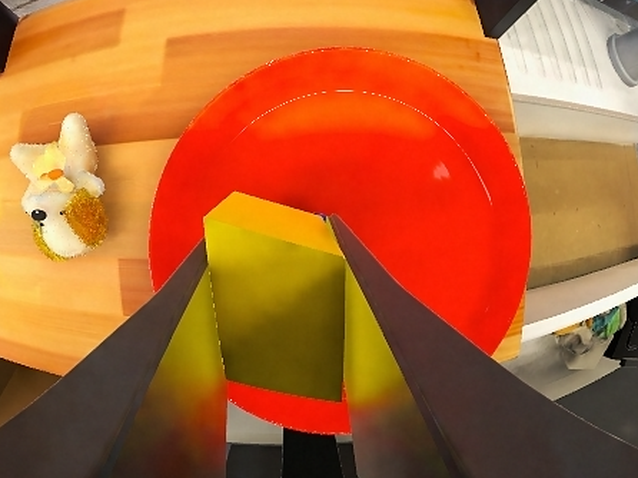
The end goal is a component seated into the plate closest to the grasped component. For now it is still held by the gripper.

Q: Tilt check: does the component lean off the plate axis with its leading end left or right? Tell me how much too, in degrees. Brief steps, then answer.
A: Leading end at [281, 263]
30 mm back along its center line: [280, 305]
If it were straight, that would be at [278, 280]
The difference has a component of 2.0 px right
At about 4.3 px/mm, that's 2.0 / 4.3 = 0.5 mm
Its back end leans asin(0.5 / 30) = 1° that way, so its leading end points left
So: 1 degree left
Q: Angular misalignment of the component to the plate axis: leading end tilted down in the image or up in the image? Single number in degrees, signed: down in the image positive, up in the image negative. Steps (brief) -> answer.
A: Leading end at [281, 263]
30 mm back along its center line: [280, 305]
If it were straight, that would be at [278, 280]
The difference has a component of 25.2 px down in the image
At about 4.13 px/mm, that's 25.2 / 4.13 = 6.1 mm
Its back end leans asin(6.1 / 30) = 12° that way, so its leading end points up in the image
So: -12
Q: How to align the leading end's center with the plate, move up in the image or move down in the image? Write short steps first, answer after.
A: Leading end at [281, 263], plate at [363, 250]
Gap along the axis ≈ 27.6 mm
Pushed straight in, it lands at [282, 253]
Its miss has a component of 2.5 px down in the image
Scale that way ≈ 2.43 px/mm
Offset = 2.5 / 2.43 = 1.0 mm
So: up
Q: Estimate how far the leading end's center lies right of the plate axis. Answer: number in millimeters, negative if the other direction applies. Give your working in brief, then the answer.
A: Leading end at [281, 263], plate at [363, 250]
Gap along the axis ≈ 27.6 mm
Pushed straight in, it lands at [282, 253]
Its miss has a component of 81.2 px left
Scale that way ≈ 2.44 px/mm
Offset = 81.2 / 2.44 = 33.3 mm
So: -33.3
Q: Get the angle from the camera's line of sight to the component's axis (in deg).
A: 20
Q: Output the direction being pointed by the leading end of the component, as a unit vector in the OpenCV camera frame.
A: [-0.03, -0.13, 0.99]
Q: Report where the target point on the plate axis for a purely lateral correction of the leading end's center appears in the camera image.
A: [382, 258]
